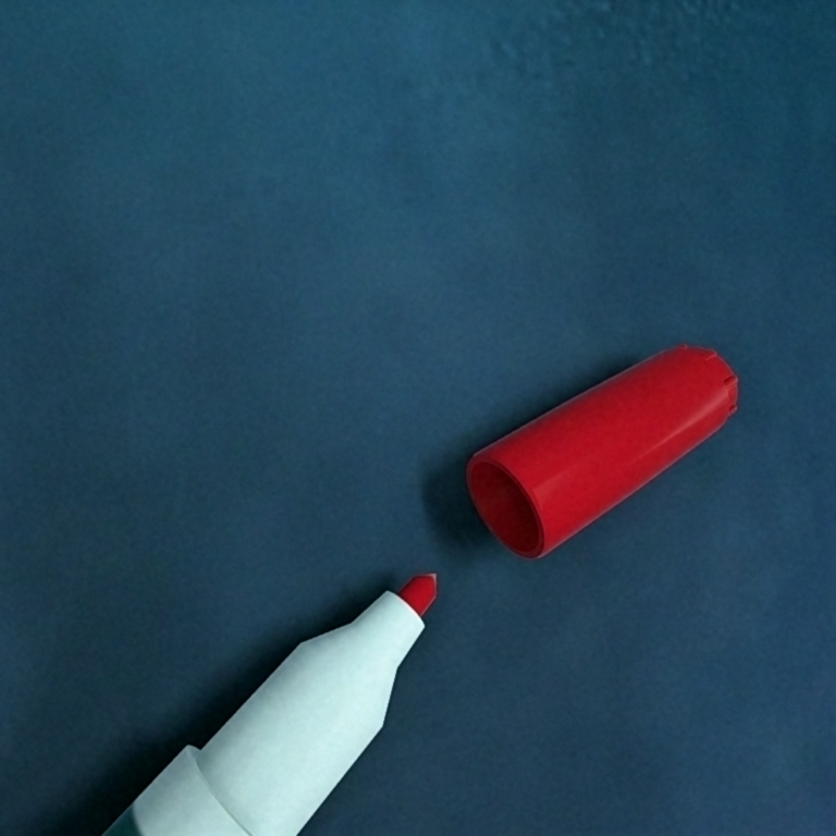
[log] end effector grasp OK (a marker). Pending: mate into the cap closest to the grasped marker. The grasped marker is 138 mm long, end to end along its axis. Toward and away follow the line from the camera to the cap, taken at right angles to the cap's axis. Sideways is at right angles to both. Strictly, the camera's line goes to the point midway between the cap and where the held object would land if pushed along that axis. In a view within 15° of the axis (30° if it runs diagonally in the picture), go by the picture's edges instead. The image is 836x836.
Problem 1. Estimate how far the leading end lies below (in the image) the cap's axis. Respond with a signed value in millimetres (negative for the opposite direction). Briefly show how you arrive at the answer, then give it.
Leading end at [435, 573], cap at [502, 507]
Gap along the axis ≈ 12.3 mm
Pushed straight in, it lands at [503, 529]
Its miss has a component of 19.0 px down in the image
Scale that way ≈ 7.13 px/mm
Offset = 19.0 / 7.13 = 2.7 mm
Final answer: 2.7

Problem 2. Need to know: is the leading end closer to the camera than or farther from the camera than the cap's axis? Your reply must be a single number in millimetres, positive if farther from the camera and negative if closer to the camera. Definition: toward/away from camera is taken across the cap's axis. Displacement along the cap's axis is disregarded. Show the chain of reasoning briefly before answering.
Leading end at [435, 573], cap at [502, 507]
Gap along the axis ≈ 12.3 mm
Pushed straight in, it lands at [503, 529]
Its miss has a component of 11.4 px farther from the camera
Scale that way ≈ 3.02 px/mm
Offset = 11.4 / 3.02 = 3.8 mm
Final answer: 3.8

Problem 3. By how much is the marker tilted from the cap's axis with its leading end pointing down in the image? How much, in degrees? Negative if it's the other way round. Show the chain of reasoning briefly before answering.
Leading end at [435, 573]
30 mm back along its center line: [269, 766]
If it were straight, that would be at [229, 707]
The difference has a component of 72.1 px down in the image
At about 9.08 px/mm, that's 72.1 / 9.08 = 7.9 mm
Its tail end leans asin(7.9 / 30) = 15° that way, so its leading end points up in the image
Final answer: -15

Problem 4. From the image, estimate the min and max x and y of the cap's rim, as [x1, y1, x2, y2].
[471, 461, 538, 552]

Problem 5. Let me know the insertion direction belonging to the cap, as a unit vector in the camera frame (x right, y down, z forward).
[0.82, -0.42, 0.40]
